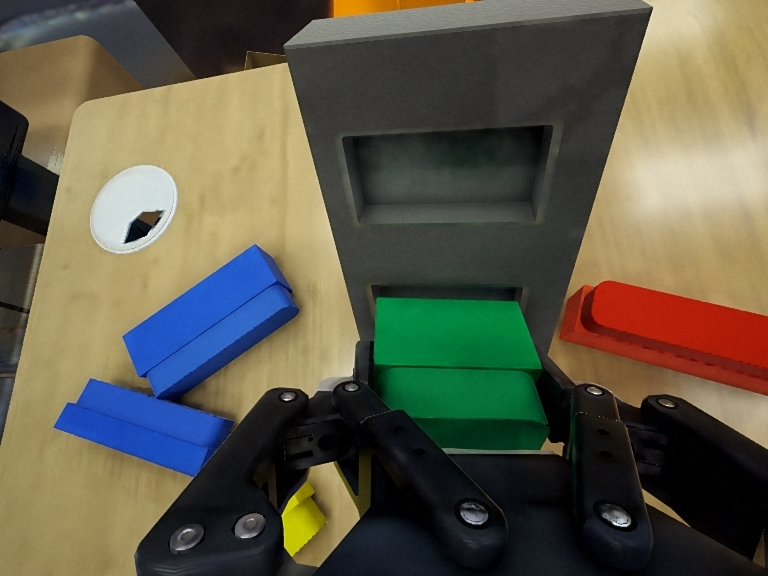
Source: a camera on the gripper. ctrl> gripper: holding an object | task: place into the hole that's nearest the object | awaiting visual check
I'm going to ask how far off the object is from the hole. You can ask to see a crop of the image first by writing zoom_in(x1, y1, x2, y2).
zoom_in(270, 190, 600, 520)
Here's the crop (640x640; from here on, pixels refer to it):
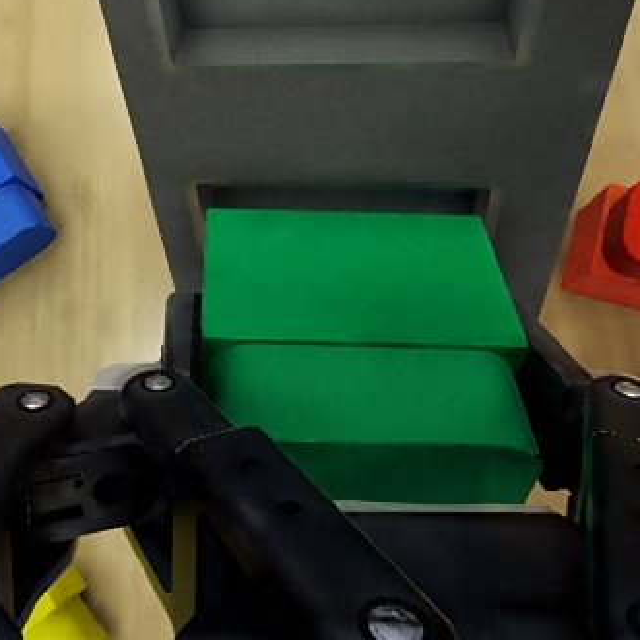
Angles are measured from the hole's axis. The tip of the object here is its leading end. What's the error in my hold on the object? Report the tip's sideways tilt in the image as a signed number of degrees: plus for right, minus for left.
-8°
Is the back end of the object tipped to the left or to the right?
right
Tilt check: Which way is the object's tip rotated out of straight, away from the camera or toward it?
The tip is rotated 6° away from the camera.
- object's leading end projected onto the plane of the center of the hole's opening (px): [336, 237]
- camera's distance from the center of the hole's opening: 18.8 cm
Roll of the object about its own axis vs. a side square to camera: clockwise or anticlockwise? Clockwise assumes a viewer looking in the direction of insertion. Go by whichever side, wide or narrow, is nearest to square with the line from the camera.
clockwise
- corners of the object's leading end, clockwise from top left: [206, 207], [481, 215], [451, 307], [205, 300]
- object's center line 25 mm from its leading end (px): [347, 341]
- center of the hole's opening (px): [338, 237]
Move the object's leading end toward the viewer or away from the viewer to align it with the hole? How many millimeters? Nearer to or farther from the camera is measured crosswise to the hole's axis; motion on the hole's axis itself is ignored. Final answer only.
0 mm
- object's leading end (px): [335, 260]
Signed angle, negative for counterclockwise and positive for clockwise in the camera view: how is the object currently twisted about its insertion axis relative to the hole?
8°
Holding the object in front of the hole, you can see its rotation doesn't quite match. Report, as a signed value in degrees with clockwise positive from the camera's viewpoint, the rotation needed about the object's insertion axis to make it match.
-8 degrees
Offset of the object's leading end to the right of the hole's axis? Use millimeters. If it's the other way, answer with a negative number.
0
